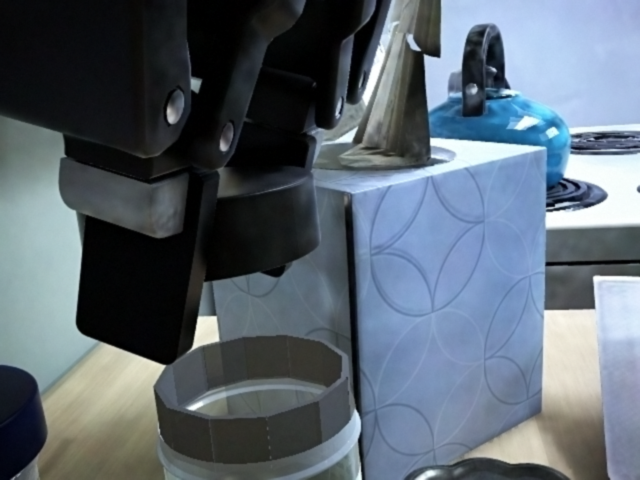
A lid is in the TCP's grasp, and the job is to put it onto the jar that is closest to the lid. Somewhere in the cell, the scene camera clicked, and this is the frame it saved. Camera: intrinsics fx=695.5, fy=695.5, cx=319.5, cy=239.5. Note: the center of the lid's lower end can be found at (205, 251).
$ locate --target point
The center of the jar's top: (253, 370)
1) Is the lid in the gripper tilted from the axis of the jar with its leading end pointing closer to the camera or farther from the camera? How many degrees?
Closer, 1°

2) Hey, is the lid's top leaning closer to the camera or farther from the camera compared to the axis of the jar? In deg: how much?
Farther, 1°

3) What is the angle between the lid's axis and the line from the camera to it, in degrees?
77°

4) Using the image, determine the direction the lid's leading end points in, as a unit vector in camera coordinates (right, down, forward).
[0.09, 0.97, 0.23]

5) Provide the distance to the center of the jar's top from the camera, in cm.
16.5 cm

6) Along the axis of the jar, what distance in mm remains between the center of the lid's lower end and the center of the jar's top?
29.4 mm

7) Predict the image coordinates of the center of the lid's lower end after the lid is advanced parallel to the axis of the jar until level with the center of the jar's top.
(220, 373)

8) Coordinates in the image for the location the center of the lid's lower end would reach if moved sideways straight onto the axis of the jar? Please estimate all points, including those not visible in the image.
(240, 248)

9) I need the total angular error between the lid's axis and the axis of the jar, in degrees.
2°

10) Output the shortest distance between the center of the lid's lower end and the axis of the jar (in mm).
7.6 mm
